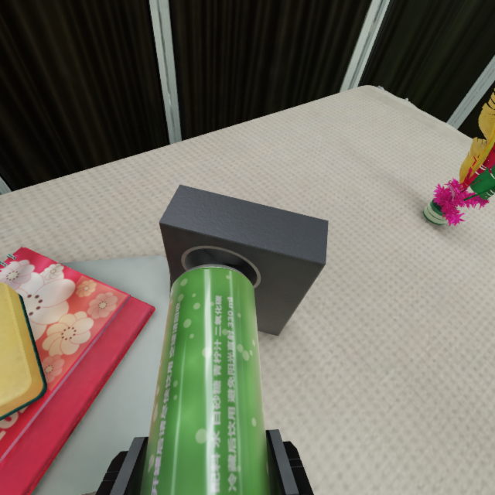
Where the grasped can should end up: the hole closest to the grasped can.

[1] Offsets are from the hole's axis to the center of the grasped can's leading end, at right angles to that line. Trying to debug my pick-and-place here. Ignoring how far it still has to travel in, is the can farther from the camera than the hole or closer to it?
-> Closer

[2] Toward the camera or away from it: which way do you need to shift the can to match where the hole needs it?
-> Away

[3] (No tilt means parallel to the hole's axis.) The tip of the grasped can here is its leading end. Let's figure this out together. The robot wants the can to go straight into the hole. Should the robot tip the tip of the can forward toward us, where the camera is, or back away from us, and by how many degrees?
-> Forward toward us, 8 degrees.

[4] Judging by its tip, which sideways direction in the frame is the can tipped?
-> Left

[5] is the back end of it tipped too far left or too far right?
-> right

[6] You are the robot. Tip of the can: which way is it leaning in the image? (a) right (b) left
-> b
